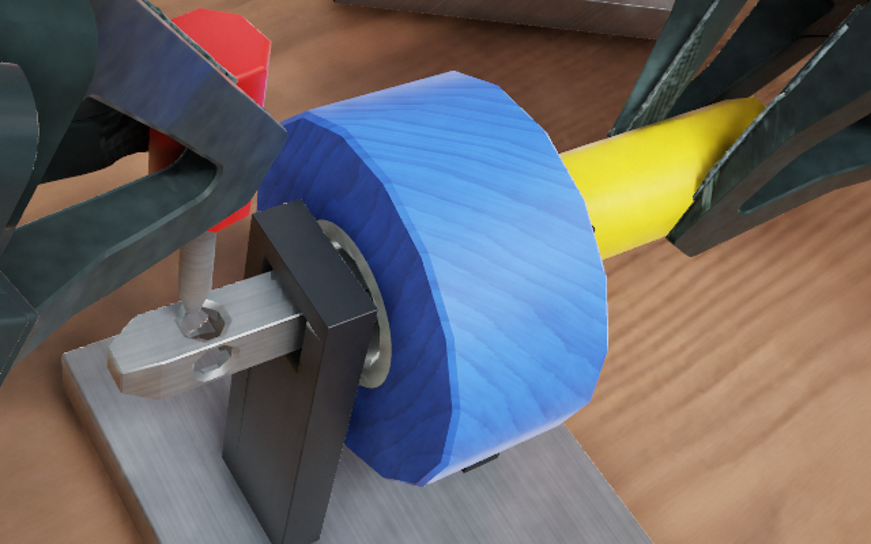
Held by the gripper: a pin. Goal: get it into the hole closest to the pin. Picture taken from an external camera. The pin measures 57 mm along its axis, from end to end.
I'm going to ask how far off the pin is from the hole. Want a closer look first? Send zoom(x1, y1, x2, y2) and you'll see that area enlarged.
zoom(90, 210, 300, 420)
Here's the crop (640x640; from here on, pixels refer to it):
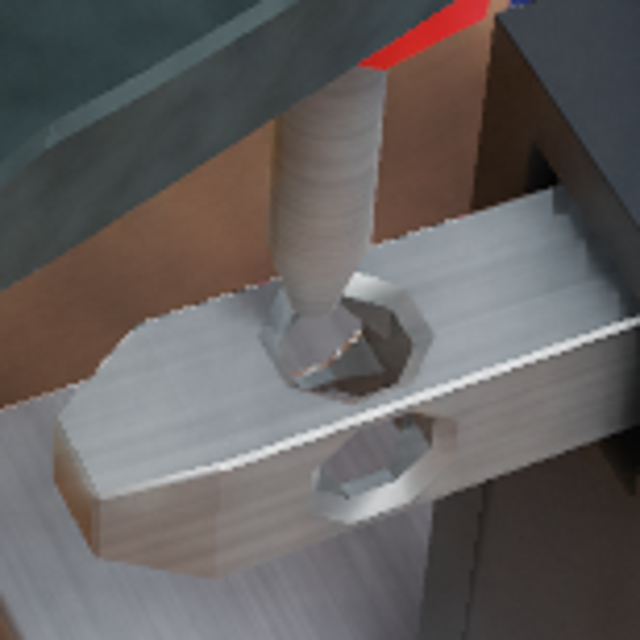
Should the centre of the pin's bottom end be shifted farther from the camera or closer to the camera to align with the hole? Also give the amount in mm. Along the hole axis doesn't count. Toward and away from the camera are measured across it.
2 mm farther
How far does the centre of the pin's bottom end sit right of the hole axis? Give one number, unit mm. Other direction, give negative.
-2
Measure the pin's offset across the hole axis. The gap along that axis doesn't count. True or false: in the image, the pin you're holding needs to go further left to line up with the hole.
False
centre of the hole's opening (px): x=347, y=336
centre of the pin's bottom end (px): x=312, y=304
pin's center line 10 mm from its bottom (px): x=321, y=185
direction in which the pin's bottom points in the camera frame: [-0.19, 0.65, 0.74]
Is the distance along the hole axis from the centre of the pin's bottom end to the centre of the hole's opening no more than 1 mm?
no
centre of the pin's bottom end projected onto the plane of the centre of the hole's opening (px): x=308, y=358
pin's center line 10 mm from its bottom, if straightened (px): x=321, y=187
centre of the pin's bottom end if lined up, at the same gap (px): x=352, y=282
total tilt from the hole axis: 0.6°
